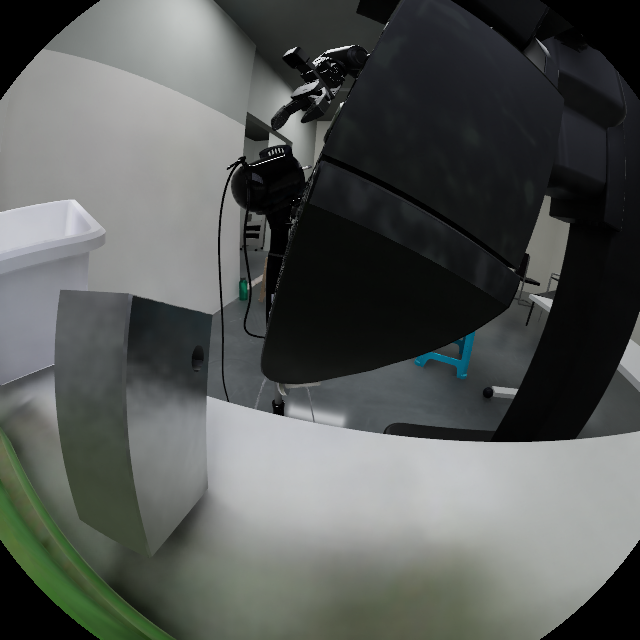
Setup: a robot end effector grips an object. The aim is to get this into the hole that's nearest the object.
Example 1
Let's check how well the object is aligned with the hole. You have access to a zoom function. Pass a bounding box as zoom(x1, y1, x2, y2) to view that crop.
zoom(170, 320, 320, 470)
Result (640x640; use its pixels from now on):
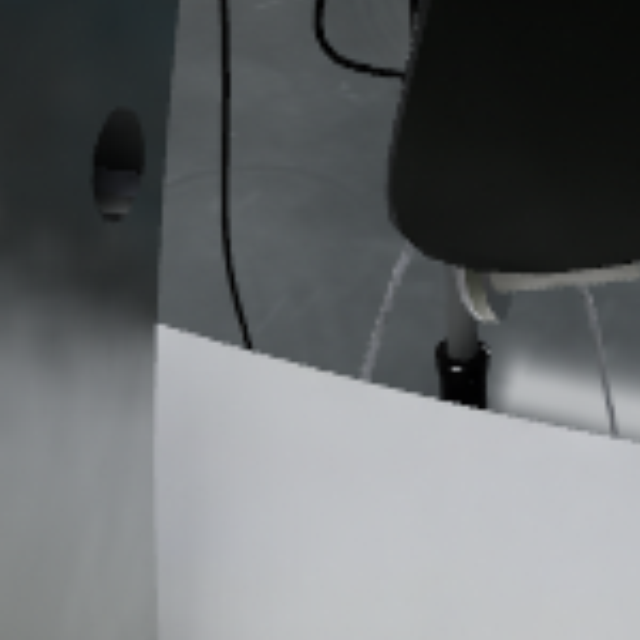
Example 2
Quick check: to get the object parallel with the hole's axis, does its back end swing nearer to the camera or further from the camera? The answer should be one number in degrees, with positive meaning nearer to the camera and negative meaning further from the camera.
-9
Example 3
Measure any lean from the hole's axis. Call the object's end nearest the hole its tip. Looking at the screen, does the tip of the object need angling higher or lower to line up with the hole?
Higher
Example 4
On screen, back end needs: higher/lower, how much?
Lower, 11°
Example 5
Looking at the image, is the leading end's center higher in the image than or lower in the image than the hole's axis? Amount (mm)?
lower, 3.6 mm
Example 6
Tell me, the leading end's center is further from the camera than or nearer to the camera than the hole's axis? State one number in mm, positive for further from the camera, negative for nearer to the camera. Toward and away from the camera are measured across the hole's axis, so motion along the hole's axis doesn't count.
-2.6
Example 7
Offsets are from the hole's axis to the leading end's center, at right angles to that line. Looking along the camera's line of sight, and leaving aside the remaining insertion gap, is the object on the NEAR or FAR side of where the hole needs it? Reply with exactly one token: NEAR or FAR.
NEAR
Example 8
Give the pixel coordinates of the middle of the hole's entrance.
(119, 164)
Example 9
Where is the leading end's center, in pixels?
(465, 265)
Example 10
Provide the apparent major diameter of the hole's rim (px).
118 px
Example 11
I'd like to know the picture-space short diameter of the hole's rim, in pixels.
51 px
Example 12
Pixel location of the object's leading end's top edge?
(459, 206)
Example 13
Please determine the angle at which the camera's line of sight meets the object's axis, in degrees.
73°
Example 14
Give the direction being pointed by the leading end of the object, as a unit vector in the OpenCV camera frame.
[-0.98, 0.14, 0.12]
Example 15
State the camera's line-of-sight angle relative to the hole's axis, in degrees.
64°
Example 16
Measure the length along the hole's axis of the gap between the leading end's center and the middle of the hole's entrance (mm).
25.6 mm
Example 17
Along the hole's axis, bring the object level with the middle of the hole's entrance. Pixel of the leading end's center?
(96, 213)
